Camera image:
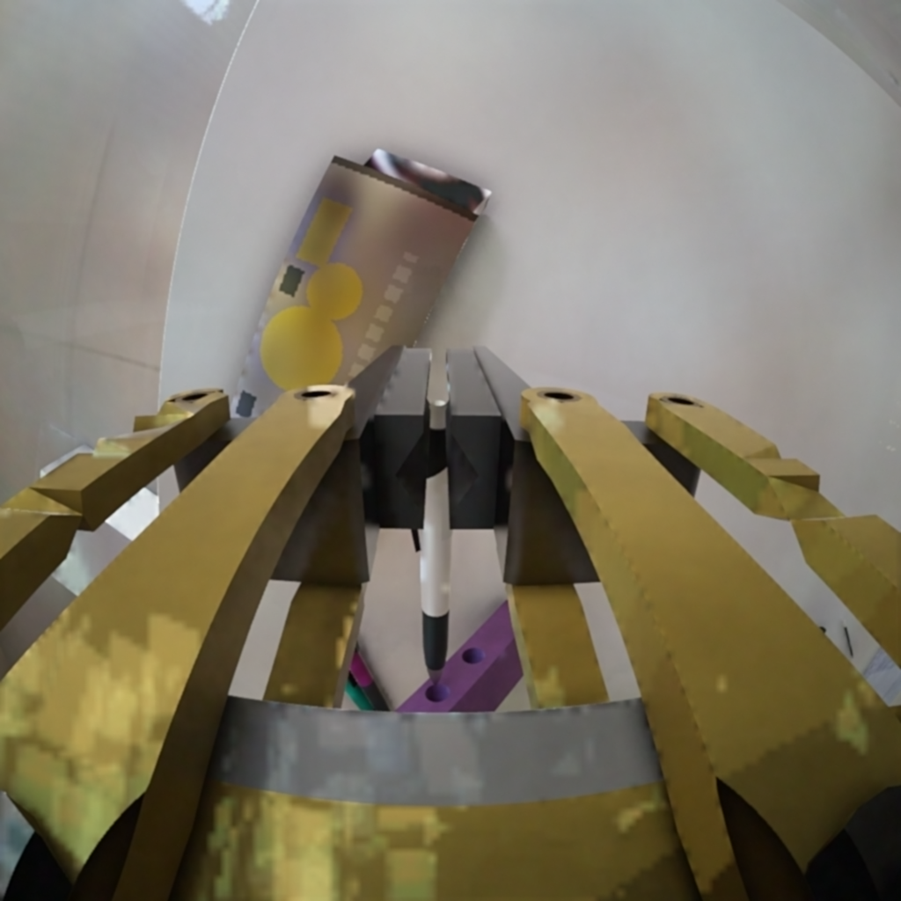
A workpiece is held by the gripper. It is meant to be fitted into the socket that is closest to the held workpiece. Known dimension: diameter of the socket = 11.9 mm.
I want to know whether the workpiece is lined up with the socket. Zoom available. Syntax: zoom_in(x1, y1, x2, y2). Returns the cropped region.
zoom_in(390, 620, 490, 720)
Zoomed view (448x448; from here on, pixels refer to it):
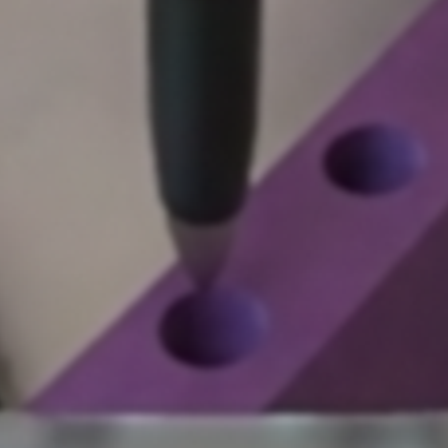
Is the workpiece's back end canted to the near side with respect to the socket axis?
Yes
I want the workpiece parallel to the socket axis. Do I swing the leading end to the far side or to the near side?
Near side
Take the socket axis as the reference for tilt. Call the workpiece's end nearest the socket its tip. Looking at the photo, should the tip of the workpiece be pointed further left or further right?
It should be pointed further right.
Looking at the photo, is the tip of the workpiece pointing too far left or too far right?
It's pointing too far left.
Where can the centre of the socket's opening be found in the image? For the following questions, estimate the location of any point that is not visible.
(212, 327)
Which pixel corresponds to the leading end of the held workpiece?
(203, 286)
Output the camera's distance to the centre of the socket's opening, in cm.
22.9 cm
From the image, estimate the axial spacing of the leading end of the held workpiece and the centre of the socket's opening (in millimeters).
7
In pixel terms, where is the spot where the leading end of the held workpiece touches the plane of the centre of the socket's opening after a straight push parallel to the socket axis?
(210, 326)
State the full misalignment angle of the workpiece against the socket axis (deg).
10
